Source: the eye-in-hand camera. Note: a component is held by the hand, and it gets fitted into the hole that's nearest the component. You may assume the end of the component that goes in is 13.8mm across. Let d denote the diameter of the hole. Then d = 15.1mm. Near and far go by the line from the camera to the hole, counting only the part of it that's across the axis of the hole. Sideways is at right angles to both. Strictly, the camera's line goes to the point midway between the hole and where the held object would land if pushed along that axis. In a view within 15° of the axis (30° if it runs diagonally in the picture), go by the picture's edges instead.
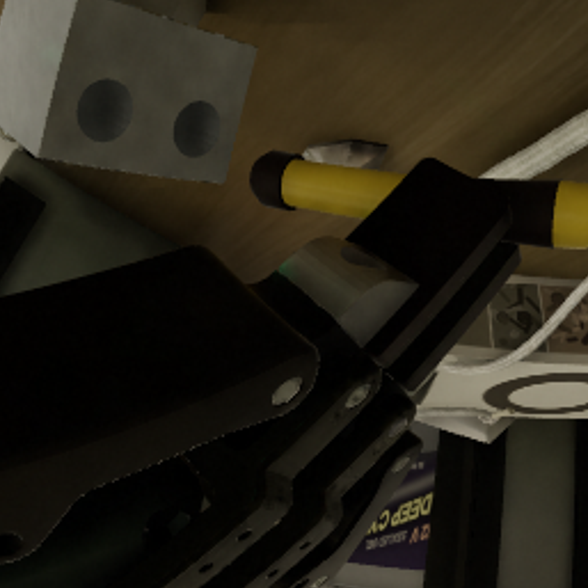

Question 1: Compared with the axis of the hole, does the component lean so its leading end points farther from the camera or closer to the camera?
closer

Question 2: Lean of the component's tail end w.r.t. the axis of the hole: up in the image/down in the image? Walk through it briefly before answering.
Leading end at (261, 176)
50 mm back along its center line: (467, 206)
If it were straight, that would be at (439, 241)
The difference has a component of 41.8 px up in the image
At about 4.96 px/mm, that's 41.8 / 4.96 = 8.4 mm
Its tail end leans asin(8.4 / 50) = 10° that way, so its leading end points down in the image
Final answer: up

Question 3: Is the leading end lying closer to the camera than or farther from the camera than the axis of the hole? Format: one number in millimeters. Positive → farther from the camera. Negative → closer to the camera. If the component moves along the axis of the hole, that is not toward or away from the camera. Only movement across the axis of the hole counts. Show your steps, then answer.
Leading end at (261, 176), hole at (197, 129)
Gap along the axis ≈ 22.8 mm
Pushed straight in, it lands at (204, 152)
Its miss has a component of 15.2 px farther from the camera
Scale that way ≈ 2.99 px/mm
Offset = 15.2 / 2.99 = 5.1 mm
Final answer: 5.1

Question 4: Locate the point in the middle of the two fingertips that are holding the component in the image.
(475, 208)

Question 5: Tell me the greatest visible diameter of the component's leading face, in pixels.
49 px

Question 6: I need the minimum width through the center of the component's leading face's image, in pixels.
27 px

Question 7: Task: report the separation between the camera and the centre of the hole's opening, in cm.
16.9 cm
